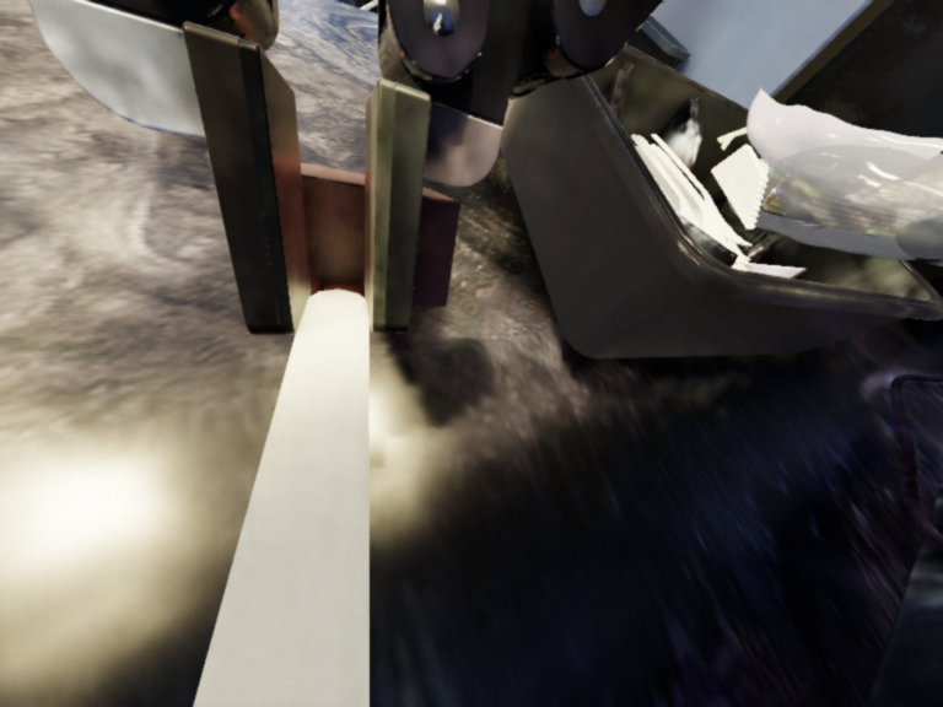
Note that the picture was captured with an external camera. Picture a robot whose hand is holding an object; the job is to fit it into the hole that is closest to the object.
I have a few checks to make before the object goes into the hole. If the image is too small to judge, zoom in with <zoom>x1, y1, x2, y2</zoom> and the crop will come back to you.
<zoom>250, 270, 420, 440</zoom>
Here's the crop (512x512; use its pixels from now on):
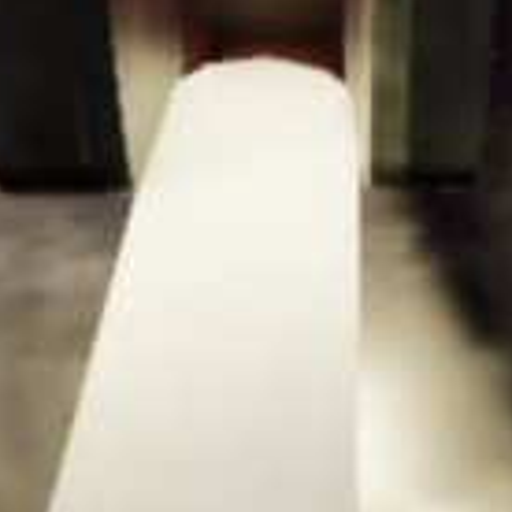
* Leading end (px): (264, 66)
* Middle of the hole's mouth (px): (292, 54)
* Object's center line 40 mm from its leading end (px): (243, 407)
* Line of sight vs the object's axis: 21 deg
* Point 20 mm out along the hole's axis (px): (294, 163)
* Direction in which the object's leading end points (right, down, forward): [-0.34, -0.53, 0.78]
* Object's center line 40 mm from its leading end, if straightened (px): (247, 413)
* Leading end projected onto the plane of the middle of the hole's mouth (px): (265, 44)

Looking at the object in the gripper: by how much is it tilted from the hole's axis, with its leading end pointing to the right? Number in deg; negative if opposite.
0

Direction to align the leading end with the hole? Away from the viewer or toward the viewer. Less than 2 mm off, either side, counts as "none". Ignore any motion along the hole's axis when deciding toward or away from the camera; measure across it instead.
none

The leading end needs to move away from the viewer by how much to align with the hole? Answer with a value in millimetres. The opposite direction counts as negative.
0.6

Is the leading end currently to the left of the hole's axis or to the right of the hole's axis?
Left

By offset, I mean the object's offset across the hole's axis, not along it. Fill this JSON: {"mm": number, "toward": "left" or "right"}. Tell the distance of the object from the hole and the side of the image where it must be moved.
{"mm": 2.0, "toward": "right"}
